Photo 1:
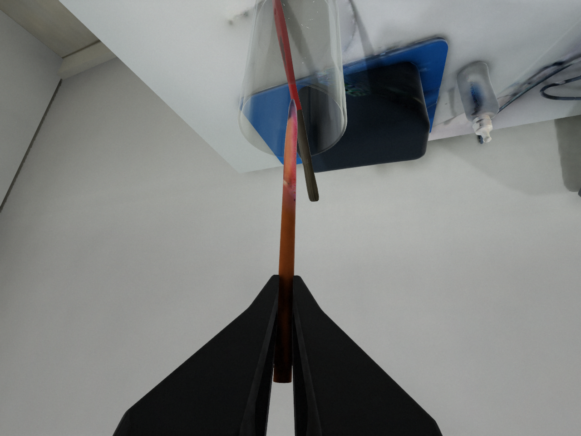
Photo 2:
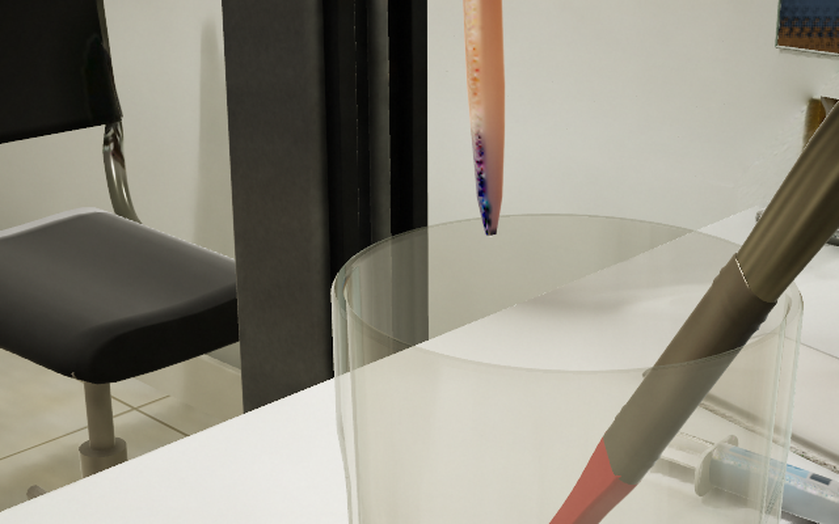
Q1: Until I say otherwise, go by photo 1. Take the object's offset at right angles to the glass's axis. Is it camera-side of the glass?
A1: Yes.

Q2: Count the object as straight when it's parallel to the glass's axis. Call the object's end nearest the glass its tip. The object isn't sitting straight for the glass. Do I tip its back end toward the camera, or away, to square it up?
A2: Away

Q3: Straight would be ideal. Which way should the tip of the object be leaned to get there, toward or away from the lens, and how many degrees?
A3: Toward the lens, 5°

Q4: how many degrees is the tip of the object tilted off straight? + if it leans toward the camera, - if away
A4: -5°
